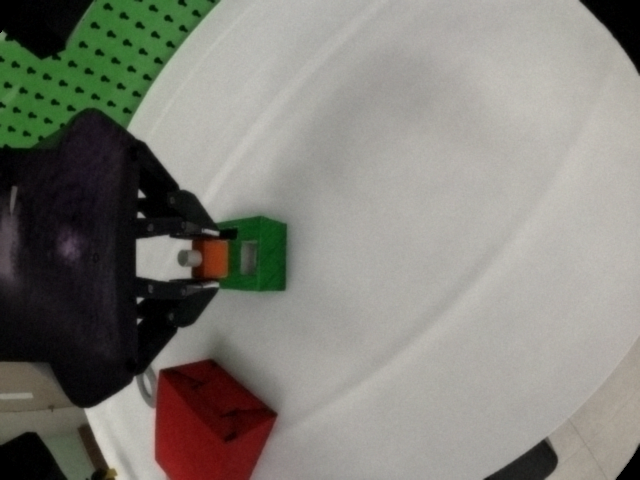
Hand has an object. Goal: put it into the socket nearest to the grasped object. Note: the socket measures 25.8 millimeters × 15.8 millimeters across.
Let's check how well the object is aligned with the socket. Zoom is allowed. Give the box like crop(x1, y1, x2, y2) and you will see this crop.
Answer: crop(140, 210, 270, 340)
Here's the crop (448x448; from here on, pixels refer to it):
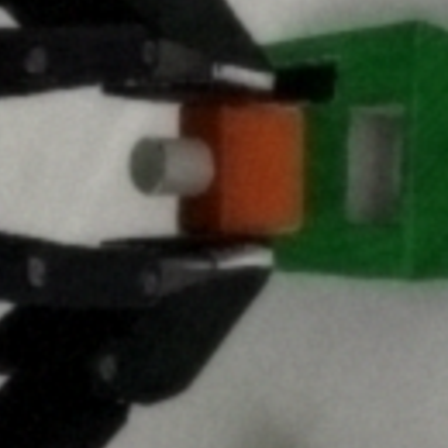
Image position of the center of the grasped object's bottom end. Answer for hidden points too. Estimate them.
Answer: [282, 168]
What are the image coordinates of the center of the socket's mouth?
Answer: [371, 164]
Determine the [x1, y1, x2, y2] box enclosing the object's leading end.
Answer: [259, 110, 308, 228]
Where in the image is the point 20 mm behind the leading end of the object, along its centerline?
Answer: [211, 167]
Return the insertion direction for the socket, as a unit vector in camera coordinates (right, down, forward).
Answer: [0.46, 0.13, 0.88]
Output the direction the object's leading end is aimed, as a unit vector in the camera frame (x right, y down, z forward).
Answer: [0.34, 0.07, 0.94]
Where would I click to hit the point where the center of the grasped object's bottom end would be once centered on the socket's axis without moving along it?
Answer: [283, 153]
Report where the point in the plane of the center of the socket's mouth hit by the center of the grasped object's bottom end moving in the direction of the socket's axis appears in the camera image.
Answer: [371, 177]
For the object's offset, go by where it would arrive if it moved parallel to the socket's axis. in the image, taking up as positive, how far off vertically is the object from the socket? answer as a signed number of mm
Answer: -3.0 mm
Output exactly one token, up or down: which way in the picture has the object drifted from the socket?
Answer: down
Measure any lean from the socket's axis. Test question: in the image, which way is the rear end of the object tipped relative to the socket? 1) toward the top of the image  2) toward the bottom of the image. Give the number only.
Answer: 2
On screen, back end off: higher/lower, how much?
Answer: Lower, 3°
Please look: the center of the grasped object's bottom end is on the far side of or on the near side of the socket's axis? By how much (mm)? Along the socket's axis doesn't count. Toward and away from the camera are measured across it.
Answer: 0.4 mm to the near side
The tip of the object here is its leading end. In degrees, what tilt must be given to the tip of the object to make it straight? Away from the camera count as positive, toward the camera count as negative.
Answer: -8°
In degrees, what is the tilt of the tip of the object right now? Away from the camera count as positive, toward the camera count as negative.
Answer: +8°
